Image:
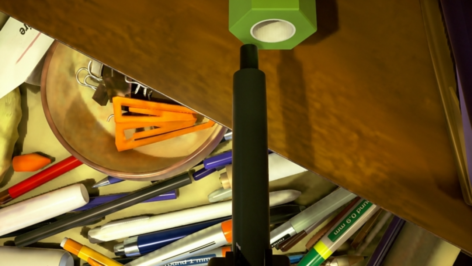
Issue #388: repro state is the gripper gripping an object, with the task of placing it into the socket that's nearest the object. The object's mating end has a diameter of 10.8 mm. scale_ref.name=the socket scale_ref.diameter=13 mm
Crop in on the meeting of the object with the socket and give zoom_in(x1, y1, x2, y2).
zoom_in(160, 0, 330, 170)
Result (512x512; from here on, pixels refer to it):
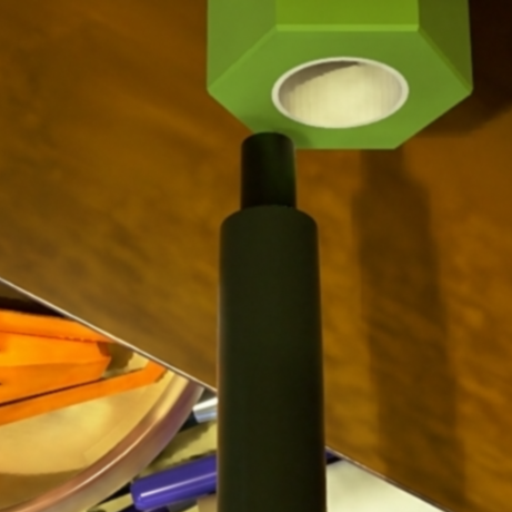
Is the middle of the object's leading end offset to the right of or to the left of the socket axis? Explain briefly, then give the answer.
Leading end at (267, 144), socket at (339, 94)
Gap along the axis ≈ 3.2 mm
Pushed straight in, it lands at (267, 118)
Its miss has a component of 72.6 px to the left
Scale that way ≈ 9.41 px/mm
Offset = 72.6 / 9.41 = 7.7 mm
Final answer: Left
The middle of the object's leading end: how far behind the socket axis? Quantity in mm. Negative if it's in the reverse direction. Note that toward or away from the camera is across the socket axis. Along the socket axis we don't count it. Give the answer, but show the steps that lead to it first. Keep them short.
Leading end at (267, 144), socket at (339, 94)
Gap along the axis ≈ 3.2 mm
Pushed straight in, it lands at (267, 118)
Its miss has a component of 22.6 px away from the viewer
Scale that way ≈ 4.8 px/mm
Offset = 22.6 / 4.8 = 4.7 mm
Final answer: 4.7
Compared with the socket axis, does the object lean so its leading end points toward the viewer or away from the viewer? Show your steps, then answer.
If it were straight, the object would be seen about 61° from end-on
It's seen about 59° from end-on
Its tail end leans 61 - 59 = 2° toward the viewer, so its leading end points away from the viewer
Final answer: Away
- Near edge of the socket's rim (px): (340, 60)
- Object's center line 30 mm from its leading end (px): (270, 405)
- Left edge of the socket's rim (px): (277, 95)
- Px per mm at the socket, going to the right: 9.6
